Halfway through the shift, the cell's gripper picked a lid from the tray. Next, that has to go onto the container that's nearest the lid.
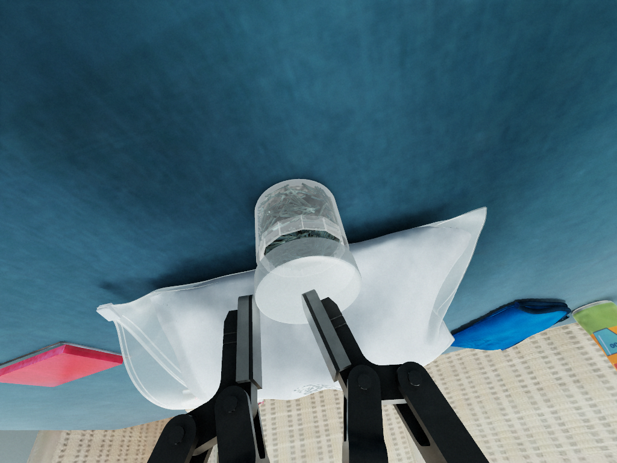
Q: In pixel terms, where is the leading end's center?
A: (306, 275)
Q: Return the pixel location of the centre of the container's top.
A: (303, 255)
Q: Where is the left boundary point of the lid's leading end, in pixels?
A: (255, 285)
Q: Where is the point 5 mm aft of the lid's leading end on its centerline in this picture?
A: (307, 283)
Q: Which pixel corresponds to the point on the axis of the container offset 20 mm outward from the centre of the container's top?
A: (308, 288)
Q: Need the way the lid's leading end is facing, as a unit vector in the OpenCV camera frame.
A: [-0.16, -0.64, 0.75]
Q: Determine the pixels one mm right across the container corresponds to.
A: 1.8
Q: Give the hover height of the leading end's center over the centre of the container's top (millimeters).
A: 12 mm
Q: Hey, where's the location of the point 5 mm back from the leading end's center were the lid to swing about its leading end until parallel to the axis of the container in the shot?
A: (307, 284)
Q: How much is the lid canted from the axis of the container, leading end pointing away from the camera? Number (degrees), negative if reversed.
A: 10
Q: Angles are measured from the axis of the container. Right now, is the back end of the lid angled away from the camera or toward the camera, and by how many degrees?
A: Toward the camera, 10 degrees
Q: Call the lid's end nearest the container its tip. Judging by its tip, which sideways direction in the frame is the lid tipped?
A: Left
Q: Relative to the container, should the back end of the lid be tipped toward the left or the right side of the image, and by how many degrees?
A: Toward the left side, 2 degrees
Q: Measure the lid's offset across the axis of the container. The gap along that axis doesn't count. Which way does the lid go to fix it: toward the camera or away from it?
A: Toward the camera, 2 mm.
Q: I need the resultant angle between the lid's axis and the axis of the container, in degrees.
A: 11°
